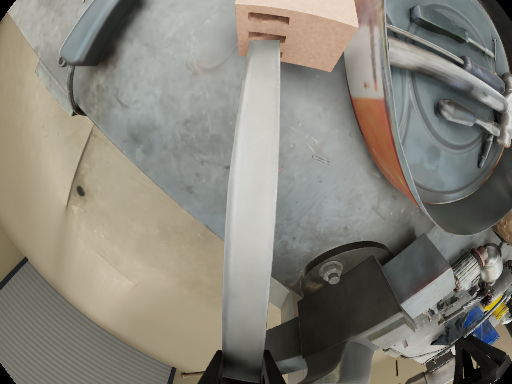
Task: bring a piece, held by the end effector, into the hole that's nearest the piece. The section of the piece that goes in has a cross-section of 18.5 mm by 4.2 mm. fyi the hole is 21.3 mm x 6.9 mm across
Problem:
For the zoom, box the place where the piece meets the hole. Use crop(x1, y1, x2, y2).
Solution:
crop(180, 0, 340, 160)
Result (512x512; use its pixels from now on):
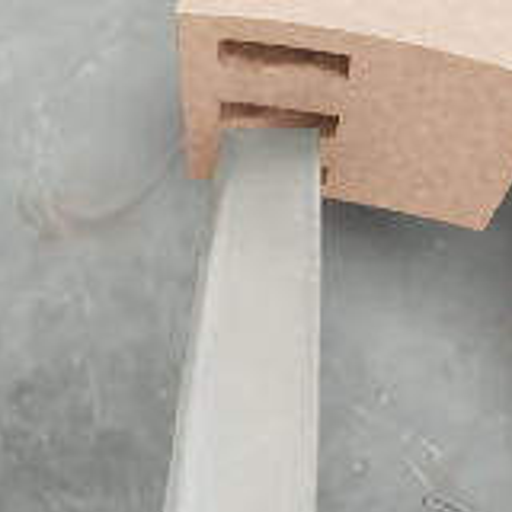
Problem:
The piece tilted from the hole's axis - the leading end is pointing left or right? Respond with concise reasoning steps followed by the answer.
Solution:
Leading end at [271, 135]
50 mm back along its center line: [249, 395]
If it were straight, that would be at [224, 390]
The difference has a component of 26.0 px right
At about 6.94 px/mm, that's 26.0 / 6.94 = 3.7 mm
Its rear end leans asin(3.7 / 50) = 4° that way, so its leading end points left
Final answer: Left
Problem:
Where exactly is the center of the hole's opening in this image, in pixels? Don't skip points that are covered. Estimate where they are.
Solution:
[278, 119]
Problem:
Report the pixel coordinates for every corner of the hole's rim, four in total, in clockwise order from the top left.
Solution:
[218, 100], [339, 116], [334, 140], [219, 124]
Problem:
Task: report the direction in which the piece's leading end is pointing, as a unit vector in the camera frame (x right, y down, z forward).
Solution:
[0.08, -1.00, 0.01]
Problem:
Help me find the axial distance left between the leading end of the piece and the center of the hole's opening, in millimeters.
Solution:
6.8 mm
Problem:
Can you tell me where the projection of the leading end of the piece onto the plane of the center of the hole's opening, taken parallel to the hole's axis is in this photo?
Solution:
[276, 109]
